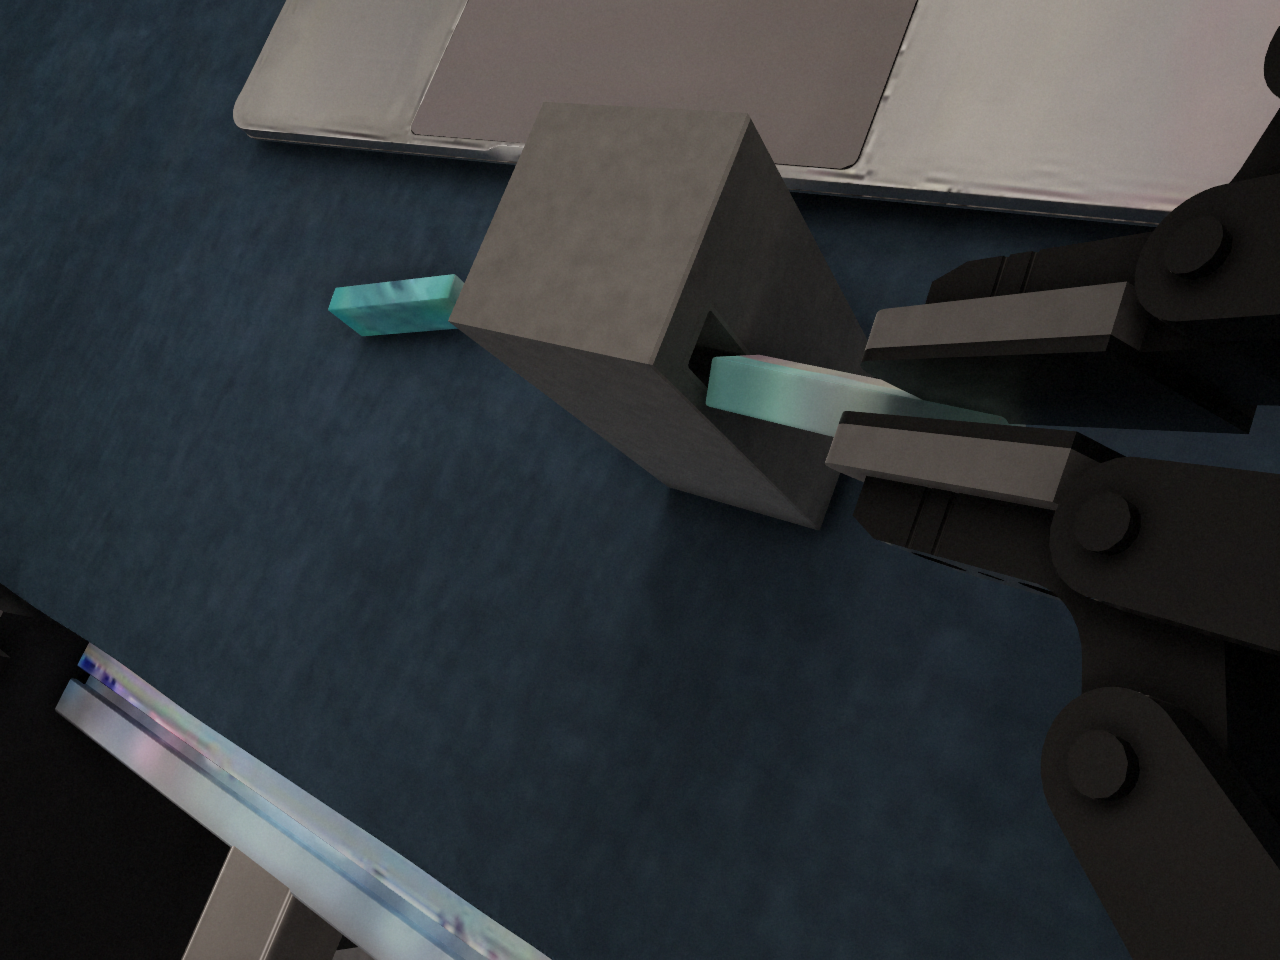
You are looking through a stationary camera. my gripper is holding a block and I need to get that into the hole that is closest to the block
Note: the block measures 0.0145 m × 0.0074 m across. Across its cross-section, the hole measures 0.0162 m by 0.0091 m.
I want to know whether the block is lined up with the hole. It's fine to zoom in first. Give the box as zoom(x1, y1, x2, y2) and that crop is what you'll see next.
zoom(570, 240, 920, 590)
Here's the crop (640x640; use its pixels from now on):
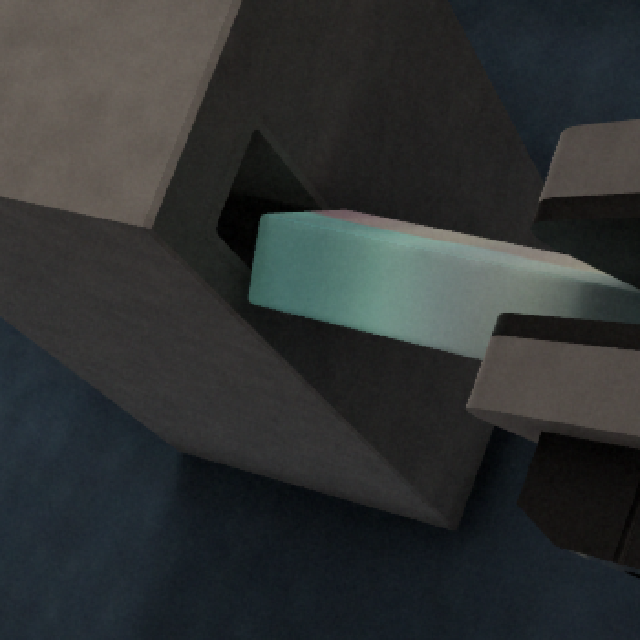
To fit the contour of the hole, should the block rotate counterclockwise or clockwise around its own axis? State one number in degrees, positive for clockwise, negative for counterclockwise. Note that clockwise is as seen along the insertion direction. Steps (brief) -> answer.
Across its leading end, its midline runs from (288, 297) to (302, 210)
Matched to the hole, that would run from (279, 294) to (311, 214)
So it's rolled about 27° counterclockwise
So: 27
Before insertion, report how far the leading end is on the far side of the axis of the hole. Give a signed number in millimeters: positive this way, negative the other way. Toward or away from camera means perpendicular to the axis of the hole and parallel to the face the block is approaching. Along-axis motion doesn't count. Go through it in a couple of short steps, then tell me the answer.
Leading end at (295, 254), hole at (272, 221)
Gap along the axis ≈ 0.8 mm
Pushed straight in, it lands at (286, 252)
Its miss has a component of 20.7 px away from the camera
Scale that way ≈ 5.53 px/mm
Offset = 20.7 / 5.53 = 3.7 mm
So: 3.7
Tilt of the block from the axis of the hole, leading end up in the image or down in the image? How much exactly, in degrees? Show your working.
Leading end at (295, 254)
20 mm back along its center line: (517, 303)
If it were straight, that would be at (520, 302)
The difference has a component of 2.0 px down in the image
At about 12.97 px/mm, that's 2.0 / 12.97 = 0.2 mm
Its back end leans asin(0.2 / 20) = 1° that way, so its leading end points up in the image
So: 1° up
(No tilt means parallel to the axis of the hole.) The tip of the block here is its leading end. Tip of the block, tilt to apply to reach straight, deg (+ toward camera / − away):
2°
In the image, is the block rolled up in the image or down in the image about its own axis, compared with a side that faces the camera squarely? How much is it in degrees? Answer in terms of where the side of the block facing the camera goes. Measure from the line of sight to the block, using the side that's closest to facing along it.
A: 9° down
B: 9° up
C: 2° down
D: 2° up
A
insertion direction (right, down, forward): [-0.83, -0.24, 0.51]
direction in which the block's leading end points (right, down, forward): [-0.81, -0.25, 0.53]
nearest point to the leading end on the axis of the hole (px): (281, 223)
